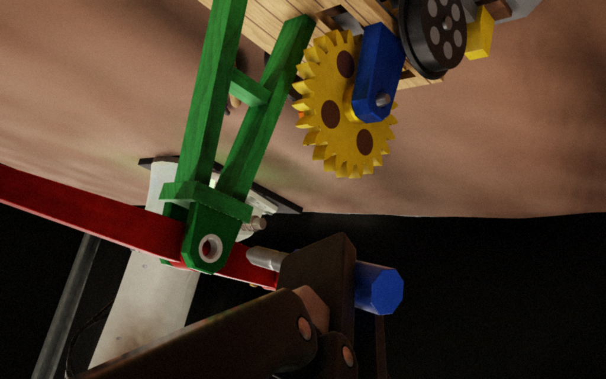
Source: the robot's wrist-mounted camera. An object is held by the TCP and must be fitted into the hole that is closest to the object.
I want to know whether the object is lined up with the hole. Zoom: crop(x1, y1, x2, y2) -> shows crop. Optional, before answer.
crop(150, 160, 310, 320)
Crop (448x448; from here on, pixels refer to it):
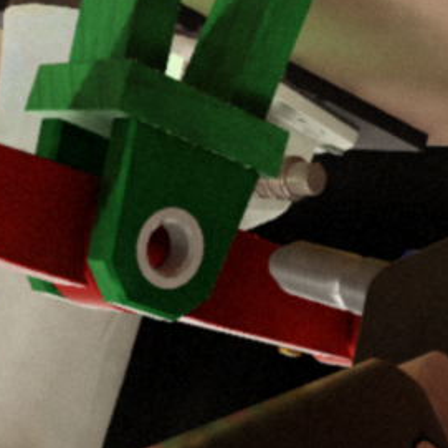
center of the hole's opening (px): (170, 248)
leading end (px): (283, 263)
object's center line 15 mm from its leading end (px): (343, 280)
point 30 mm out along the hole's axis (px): (299, 260)
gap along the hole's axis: 29.3 mm
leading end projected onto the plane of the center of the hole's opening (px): (157, 251)
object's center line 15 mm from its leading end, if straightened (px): (358, 270)
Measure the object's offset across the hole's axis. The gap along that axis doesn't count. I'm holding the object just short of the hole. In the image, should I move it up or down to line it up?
up
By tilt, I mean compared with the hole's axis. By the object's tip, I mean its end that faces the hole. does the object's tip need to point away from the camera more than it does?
no
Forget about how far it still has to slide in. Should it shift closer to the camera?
No
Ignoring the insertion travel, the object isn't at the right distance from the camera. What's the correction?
Move it farther from the camera.
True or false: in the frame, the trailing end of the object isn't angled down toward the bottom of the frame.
False
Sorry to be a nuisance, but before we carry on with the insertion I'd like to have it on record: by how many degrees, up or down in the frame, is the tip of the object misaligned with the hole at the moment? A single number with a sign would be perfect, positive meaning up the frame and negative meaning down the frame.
+5°
